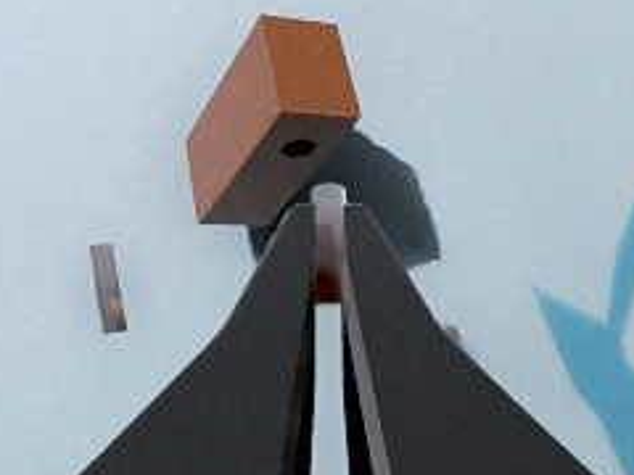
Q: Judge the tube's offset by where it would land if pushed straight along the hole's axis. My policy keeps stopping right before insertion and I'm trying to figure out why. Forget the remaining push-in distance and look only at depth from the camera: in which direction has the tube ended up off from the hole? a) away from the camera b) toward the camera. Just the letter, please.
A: a
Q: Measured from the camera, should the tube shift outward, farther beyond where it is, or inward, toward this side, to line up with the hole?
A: Inward
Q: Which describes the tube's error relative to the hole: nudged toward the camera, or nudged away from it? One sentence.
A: It's nudged away from the camera.
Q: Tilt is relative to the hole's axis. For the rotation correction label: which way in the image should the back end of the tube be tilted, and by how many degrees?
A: Right, 12°
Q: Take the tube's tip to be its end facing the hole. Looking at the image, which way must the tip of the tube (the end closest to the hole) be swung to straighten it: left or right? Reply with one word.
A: left
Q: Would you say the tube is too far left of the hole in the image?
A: No
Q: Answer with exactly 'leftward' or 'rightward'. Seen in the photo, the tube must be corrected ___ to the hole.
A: leftward
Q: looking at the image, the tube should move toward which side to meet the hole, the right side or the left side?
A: the left side
